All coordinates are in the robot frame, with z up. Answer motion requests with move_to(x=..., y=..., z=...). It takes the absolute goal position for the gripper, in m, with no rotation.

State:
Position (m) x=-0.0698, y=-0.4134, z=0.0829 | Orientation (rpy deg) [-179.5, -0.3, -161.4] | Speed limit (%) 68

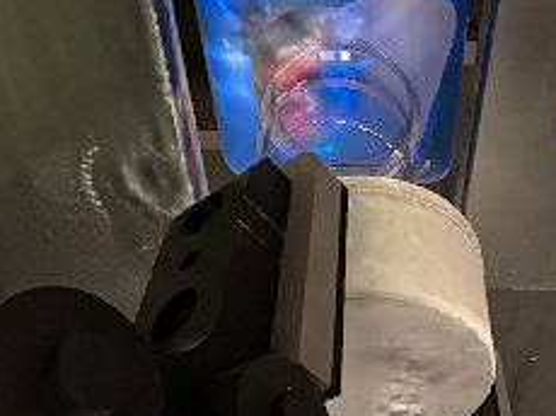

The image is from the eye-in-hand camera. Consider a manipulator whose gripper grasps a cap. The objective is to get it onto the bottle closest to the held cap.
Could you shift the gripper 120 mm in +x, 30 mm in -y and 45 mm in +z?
move_to(x=0.0502, y=-0.4434, z=0.1279)
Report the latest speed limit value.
68%
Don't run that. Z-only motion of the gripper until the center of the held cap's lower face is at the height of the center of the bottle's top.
move_to(x=-0.0698, y=-0.4134, z=0.0507)
